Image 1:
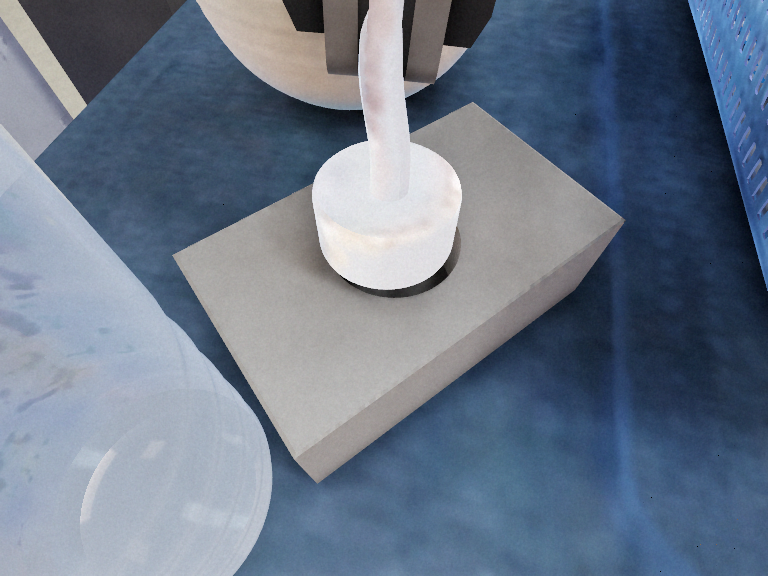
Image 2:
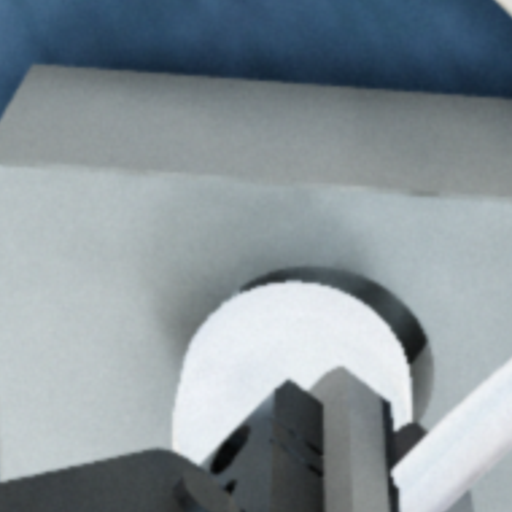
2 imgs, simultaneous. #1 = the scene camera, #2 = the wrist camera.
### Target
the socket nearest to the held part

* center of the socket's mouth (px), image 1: x=393, y=239
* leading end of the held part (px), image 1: x=386, y=238
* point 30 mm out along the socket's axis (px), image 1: x=397, y=140
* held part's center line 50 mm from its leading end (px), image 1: x=391, y=7
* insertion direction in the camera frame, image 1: [0.00, 0.51, 0.86]
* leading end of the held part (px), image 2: x=296, y=381
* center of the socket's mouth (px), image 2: x=316, y=372
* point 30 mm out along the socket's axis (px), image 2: x=298, y=494
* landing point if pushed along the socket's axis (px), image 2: x=297, y=372
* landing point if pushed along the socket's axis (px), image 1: x=386, y=245

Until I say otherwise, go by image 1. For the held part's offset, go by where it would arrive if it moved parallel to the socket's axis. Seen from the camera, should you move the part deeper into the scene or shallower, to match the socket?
Deeper

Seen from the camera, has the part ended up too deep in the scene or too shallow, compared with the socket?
Too shallow

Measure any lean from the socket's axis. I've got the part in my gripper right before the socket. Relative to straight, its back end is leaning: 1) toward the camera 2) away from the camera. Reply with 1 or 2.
2

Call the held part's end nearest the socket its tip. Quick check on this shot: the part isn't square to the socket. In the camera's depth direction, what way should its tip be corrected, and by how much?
Away from the camera, 4°
